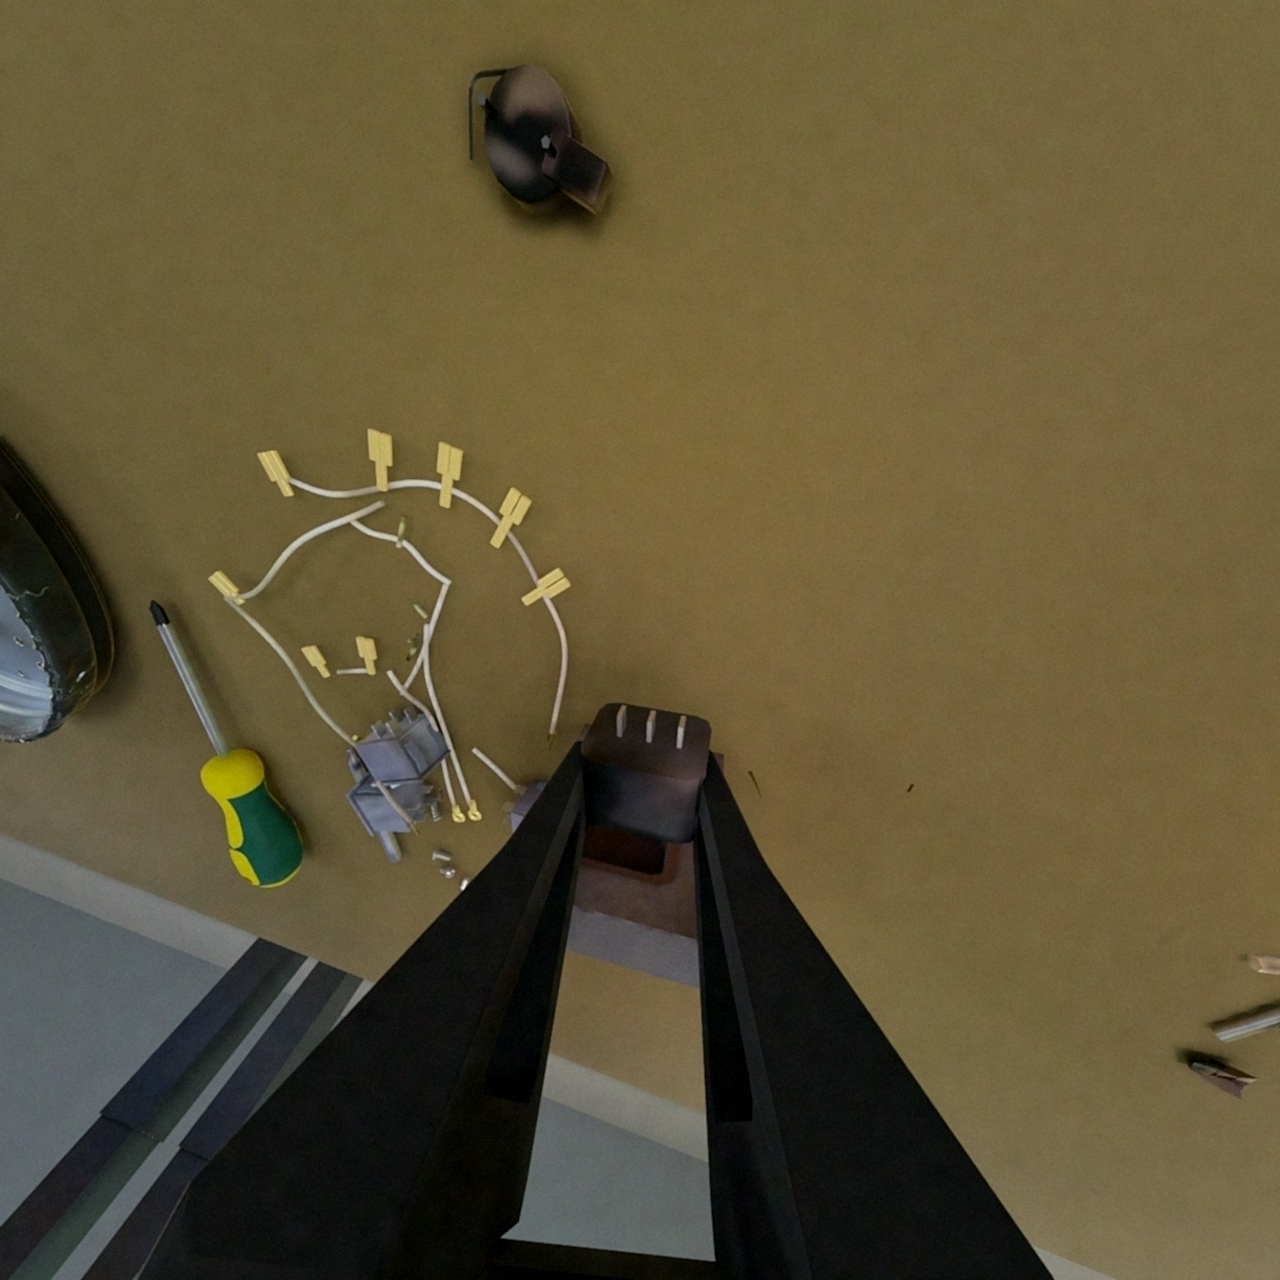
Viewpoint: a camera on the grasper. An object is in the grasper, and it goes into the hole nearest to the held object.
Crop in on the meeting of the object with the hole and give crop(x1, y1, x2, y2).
crop(410, 630, 890, 1110)
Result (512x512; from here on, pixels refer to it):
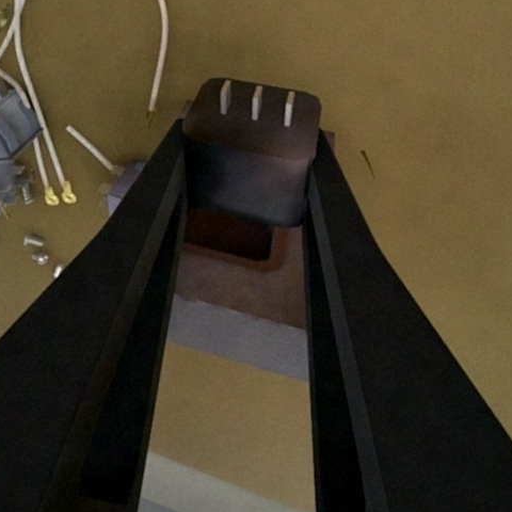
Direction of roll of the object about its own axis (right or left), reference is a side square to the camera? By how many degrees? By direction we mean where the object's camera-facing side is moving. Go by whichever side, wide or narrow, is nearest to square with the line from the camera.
left, 11 degrees
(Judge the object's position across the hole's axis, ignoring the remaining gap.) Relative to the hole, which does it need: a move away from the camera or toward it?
away
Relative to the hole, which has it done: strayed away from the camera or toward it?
toward
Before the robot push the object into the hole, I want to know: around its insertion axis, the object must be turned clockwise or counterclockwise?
Counterclockwise
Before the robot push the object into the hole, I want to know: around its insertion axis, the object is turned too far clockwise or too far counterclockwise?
Too far clockwise
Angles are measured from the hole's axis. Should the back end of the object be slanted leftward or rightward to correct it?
It should be slanted rightward.
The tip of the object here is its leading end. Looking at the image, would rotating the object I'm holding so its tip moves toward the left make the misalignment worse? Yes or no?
No
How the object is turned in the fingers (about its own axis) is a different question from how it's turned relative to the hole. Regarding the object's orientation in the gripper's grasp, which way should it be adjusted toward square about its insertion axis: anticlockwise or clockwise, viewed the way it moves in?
Anticlockwise
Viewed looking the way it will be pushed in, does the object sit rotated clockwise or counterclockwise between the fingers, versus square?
clockwise
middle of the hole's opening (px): [228, 215]
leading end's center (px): [251, 179]
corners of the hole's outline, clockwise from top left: [191, 173], [281, 195], [271, 265], [167, 237]
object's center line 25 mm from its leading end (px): [254, 100]
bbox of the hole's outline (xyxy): [167, 173, 281, 265]
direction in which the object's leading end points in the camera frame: [-0.02, 0.87, 0.50]
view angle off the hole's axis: 35 degrees
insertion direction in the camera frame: [-0.12, 0.86, 0.50]
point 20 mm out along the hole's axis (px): [234, 172]
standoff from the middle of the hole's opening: 36 mm
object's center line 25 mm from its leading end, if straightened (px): [265, 101]
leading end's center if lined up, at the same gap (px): [240, 132]
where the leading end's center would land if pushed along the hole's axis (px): [235, 264]
